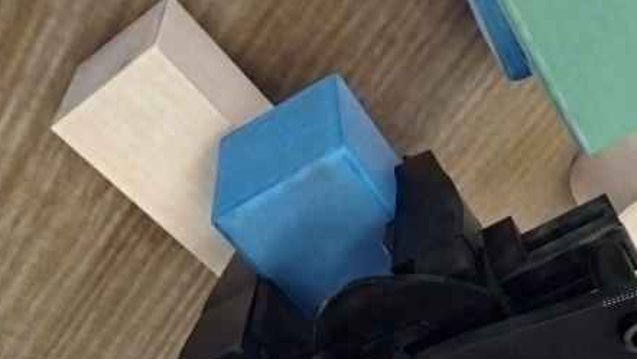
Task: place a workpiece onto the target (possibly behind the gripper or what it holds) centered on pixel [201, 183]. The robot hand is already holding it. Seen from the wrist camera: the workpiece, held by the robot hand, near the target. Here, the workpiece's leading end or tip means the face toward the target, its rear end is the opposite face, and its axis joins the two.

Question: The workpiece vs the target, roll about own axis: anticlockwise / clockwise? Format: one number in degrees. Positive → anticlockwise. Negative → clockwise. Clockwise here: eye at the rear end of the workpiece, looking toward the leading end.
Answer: -5
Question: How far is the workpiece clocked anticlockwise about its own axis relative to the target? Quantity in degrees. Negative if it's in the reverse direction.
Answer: -5
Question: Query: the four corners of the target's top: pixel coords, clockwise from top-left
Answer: (43, 126), (155, 45), (338, 233), (238, 297)
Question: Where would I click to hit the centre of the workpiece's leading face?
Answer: (354, 203)
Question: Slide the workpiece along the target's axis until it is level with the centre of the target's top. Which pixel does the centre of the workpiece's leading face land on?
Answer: (353, 195)
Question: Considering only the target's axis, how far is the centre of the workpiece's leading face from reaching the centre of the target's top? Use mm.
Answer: 3.0 mm
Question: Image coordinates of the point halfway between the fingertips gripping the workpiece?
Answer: (363, 228)
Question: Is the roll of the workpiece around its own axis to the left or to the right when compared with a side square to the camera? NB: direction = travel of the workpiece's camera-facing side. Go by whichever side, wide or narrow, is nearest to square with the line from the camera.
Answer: left
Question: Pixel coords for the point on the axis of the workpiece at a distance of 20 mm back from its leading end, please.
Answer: (359, 261)
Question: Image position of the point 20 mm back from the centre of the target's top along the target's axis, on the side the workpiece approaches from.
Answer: (192, 239)
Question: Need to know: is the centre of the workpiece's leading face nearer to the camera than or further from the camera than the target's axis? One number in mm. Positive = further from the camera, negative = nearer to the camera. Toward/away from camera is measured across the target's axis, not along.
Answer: 3.1
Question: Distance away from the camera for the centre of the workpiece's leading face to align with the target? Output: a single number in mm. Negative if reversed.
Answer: -3.1
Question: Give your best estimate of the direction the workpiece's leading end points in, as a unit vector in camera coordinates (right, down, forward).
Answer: [-0.12, -0.55, 0.83]
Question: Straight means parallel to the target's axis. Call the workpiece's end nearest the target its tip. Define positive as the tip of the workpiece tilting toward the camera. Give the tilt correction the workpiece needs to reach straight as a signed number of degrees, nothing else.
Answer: -2
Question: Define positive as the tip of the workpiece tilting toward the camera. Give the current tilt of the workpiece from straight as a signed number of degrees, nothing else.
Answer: 2
